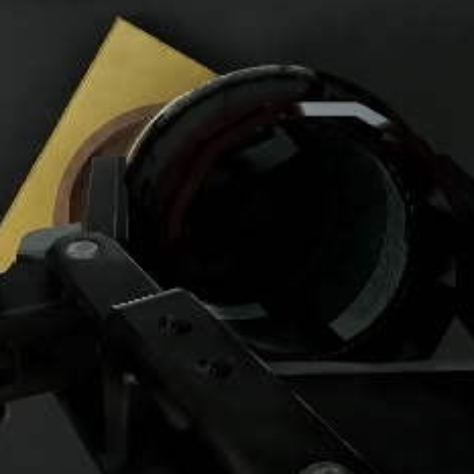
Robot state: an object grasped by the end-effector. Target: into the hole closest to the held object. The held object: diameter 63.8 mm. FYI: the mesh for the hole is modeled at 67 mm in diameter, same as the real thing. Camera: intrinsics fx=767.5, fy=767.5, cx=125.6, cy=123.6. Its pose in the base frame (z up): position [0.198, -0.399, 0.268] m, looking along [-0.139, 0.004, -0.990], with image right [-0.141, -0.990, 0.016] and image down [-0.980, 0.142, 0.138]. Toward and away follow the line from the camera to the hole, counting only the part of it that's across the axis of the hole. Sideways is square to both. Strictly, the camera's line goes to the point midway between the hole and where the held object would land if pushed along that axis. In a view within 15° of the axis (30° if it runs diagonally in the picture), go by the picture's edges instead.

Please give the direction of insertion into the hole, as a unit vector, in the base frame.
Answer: [0.00, 0.00, -1.00]
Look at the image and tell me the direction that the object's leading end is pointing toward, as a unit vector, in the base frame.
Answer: [-0.14, 0.02, -0.99]
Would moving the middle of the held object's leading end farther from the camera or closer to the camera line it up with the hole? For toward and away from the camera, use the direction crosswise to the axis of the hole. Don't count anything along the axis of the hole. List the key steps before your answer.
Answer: Leading end at (221, 193), hole at (173, 221)
Gap along the axis ≈ 4.7 mm
Pushed straight in, it lands at (219, 189)
Its miss has a component of 11.4 px closer to the camera
Scale that way ≈ 3.13 px/mm
Offset = 11.4 / 3.13 = 3.6 mm
So: Farther
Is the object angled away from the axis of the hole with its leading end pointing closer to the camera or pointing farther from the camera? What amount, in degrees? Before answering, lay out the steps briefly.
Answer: Leading end at (221, 193)
50 mm back along its center line: (249, 210)
If it were straight, that would be at (250, 240)
The difference has a component of 27.1 px closer to the camera
At about 4.04 px/mm, that's 27.1 / 4.04 = 6.7 mm
Its tail end leans asin(6.7 / 50) = 8° that way, so its leading end points farther from the camera
So: Farther, 8°
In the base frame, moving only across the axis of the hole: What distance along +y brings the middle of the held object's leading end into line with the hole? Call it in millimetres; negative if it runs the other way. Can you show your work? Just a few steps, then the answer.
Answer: Move right ≈ -16.8 mm, along [0.27, -0.96, 0.00]
Move farther from the camera ≈ 3.6 mm, along [-0.96, -0.27, 0.00]
y: -16.8 × -0.96 + 3.6 × -0.27 = 15.2 mm
So: +15.2
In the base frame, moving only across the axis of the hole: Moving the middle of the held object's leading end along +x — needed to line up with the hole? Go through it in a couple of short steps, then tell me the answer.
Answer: Move right ≈ -16.8 mm, along [0.27, -0.96, 0.00]
Move farther from the camera ≈ 3.6 mm, along [-0.96, -0.27, 0.00]
x: -16.8 × 0.27 + 3.6 × -0.96 = -8.0 mm
So: No
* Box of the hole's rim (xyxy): [66, 115, 281, 324]
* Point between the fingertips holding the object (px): (260, 189)
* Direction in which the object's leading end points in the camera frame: [-0.01, 0.01, 1.00]
